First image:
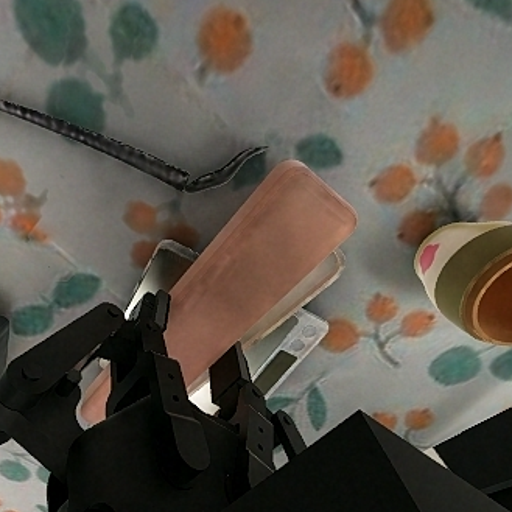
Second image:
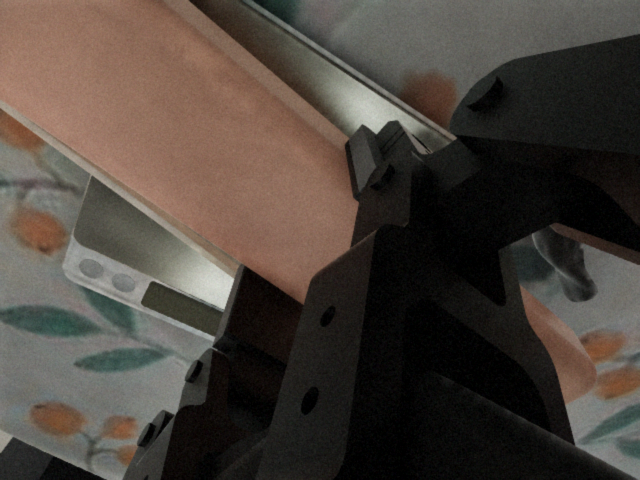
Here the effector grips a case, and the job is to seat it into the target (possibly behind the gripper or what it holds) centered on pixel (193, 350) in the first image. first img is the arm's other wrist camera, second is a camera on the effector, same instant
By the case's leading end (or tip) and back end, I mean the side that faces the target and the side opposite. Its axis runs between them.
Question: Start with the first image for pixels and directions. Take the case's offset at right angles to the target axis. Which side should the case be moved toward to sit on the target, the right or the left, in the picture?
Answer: right

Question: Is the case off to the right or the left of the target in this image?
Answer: The left

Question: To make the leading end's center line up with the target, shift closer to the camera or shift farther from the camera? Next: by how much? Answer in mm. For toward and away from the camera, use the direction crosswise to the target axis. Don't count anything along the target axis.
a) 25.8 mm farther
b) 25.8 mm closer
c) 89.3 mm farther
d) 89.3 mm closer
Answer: a

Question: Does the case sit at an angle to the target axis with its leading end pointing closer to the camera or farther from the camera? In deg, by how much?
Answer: 2 degrees closer

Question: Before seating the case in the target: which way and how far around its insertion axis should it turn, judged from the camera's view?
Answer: clockwise 5°

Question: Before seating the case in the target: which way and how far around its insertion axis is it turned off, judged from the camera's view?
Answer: counterclockwise 5°
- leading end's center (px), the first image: (193, 319)
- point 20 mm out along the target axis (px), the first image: (193, 371)
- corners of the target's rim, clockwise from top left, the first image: (78, 414), (292, 210), (348, 265), (128, 443)
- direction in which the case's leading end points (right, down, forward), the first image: [0.06, -0.47, 0.88]
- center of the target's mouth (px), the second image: (249, 209)
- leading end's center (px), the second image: (330, 218)
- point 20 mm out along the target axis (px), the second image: (236, 241)
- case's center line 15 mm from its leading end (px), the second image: (328, 241)
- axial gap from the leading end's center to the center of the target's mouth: 4.4 mm
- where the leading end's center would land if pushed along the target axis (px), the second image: (330, 211)
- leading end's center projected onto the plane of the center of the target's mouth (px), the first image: (193, 315)
